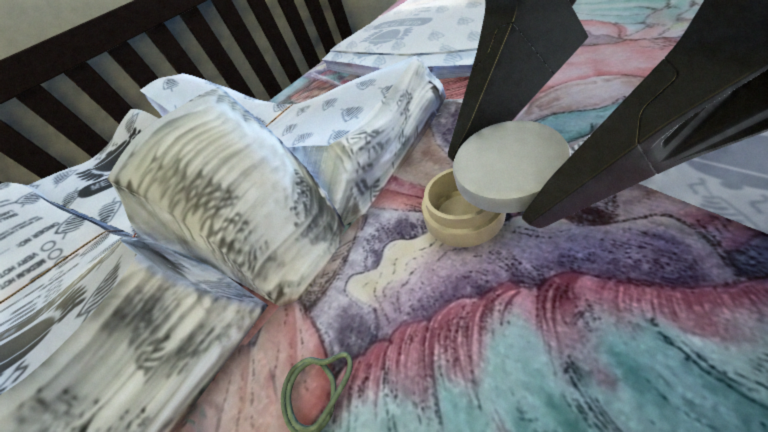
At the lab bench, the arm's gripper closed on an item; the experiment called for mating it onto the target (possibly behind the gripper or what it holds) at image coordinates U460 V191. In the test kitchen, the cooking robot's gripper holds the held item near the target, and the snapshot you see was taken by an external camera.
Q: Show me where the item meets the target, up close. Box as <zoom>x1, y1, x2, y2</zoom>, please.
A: <zoom>340, 50, 690, 400</zoom>
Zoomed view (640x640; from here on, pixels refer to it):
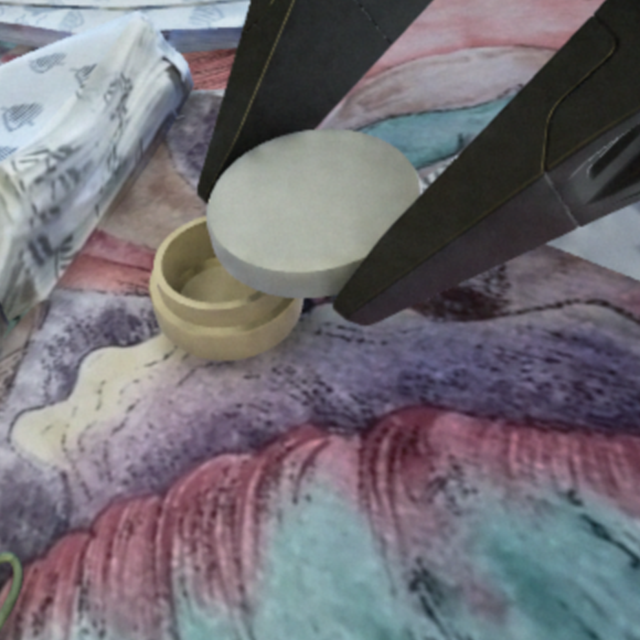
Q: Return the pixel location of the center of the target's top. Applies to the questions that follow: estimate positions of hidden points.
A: [219, 257]
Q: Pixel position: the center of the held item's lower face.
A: [307, 222]
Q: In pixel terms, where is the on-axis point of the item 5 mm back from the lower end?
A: [306, 205]
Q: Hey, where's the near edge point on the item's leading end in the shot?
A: [318, 299]
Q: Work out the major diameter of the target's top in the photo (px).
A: 140
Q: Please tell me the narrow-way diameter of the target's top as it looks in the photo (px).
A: 95
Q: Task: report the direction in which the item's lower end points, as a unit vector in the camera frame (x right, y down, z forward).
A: [0.37, 0.55, 0.75]
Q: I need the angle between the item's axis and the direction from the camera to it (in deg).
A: 42
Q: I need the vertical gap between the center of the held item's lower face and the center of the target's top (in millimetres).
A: 16
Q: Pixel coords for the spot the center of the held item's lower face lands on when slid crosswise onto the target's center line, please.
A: [212, 208]
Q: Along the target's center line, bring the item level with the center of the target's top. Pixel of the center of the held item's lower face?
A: [306, 274]
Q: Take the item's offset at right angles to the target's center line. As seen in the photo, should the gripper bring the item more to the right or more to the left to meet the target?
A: It should bring it more to the left.
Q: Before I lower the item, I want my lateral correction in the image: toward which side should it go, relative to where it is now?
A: The left.
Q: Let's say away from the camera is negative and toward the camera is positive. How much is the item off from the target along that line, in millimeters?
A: +8 mm
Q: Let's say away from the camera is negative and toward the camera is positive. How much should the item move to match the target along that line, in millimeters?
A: -8 mm
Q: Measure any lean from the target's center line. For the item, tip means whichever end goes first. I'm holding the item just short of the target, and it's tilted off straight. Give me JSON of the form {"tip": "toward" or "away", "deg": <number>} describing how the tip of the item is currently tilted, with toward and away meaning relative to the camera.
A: {"tip": "away", "deg": 6}
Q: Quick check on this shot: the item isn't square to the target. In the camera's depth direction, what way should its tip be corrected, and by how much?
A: Toward the camera, 6°
